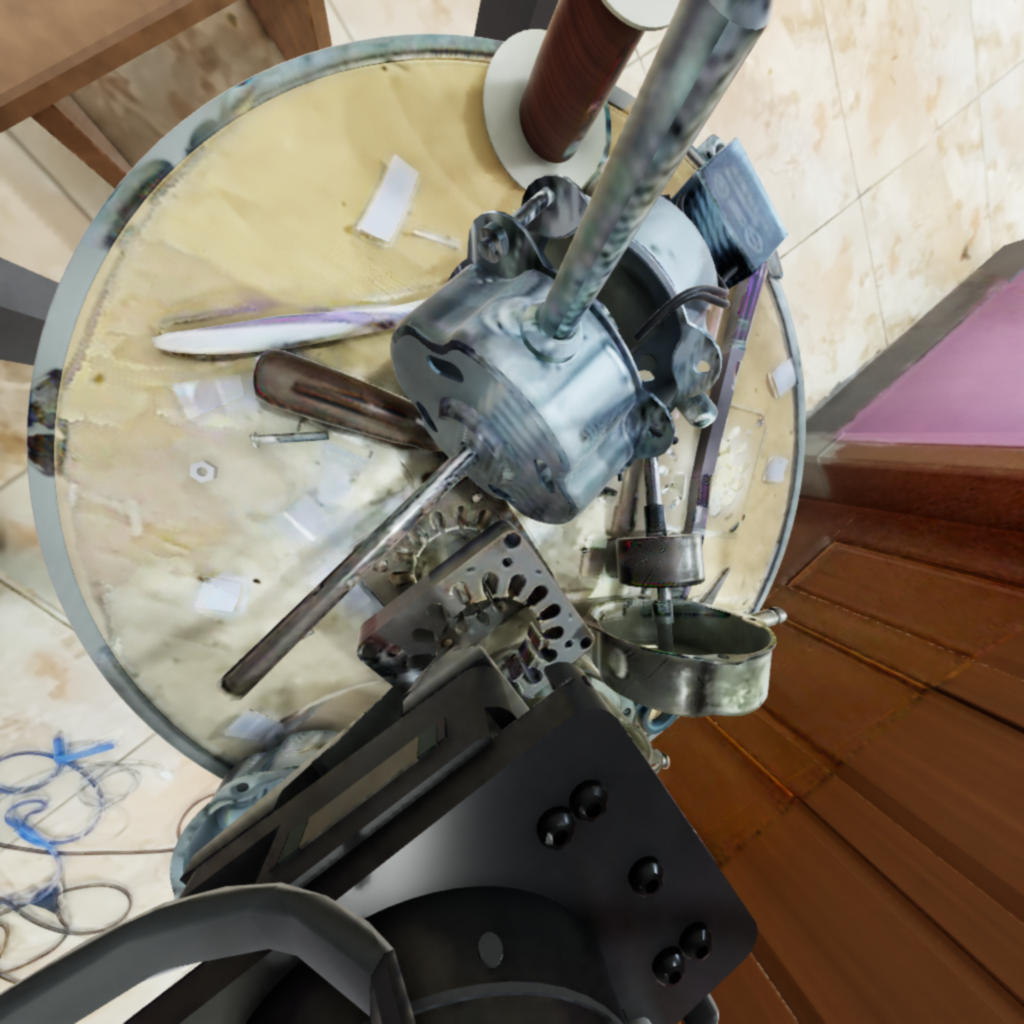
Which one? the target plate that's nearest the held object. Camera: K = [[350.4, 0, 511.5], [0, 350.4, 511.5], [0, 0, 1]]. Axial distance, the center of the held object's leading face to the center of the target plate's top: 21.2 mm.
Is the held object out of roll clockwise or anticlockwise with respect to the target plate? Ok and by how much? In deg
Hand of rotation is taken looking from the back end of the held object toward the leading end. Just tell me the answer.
3° anticlockwise
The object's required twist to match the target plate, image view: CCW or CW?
CW
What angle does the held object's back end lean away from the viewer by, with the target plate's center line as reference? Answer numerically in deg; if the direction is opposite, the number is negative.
5
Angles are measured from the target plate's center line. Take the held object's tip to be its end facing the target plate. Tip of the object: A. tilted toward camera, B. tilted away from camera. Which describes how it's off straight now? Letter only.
A
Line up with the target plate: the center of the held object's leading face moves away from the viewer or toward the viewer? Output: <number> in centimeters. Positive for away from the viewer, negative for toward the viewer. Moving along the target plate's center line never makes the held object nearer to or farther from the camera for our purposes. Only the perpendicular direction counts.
-1.9
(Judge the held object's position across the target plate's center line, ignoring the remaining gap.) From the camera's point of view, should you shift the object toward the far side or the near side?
The near side
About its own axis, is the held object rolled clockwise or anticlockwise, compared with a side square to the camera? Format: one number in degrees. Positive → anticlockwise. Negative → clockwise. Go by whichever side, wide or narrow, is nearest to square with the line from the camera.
16
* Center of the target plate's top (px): [461, 572]
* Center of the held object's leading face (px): [483, 628]
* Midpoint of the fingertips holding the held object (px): [435, 675]
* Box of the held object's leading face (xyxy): [352, 514, 585, 725]
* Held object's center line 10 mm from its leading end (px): [489, 642]
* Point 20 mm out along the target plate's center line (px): [469, 590]
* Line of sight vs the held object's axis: 38°
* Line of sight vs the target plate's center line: 24°
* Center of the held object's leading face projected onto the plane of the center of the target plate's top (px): [473, 606]
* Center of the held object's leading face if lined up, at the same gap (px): [469, 591]
